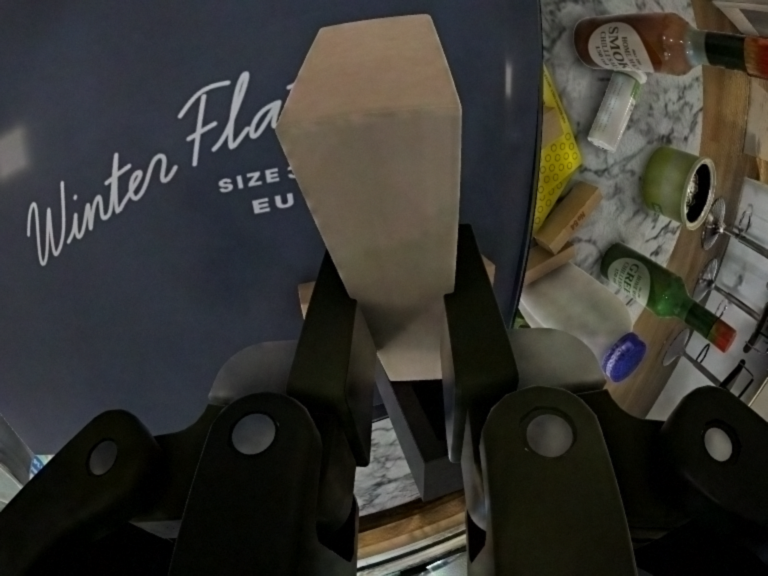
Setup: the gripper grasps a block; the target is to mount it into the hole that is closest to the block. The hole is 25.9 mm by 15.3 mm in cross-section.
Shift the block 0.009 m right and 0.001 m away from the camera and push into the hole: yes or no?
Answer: No. Swing the block's rear end 29.4 degrees away from the camera, pivoting on its leading end. Turn it 19.5 degrees counterclockwise, as seen from its rear end. Then make that move, and slide it straight in.
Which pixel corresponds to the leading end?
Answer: (416, 335)
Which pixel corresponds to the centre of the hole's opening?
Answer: (445, 404)
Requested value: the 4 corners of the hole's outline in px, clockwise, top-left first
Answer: (410, 383), (450, 372), (483, 425), (438, 441)
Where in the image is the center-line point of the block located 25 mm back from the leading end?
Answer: (410, 291)
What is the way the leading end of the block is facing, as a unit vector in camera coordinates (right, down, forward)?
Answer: [0.14, 0.49, 0.86]
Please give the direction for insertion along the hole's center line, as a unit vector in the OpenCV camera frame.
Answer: [0.07, 0.85, 0.52]
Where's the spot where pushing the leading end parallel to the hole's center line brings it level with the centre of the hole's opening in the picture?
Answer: (417, 406)
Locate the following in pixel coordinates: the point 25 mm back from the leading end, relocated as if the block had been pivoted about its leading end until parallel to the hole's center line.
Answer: (414, 252)
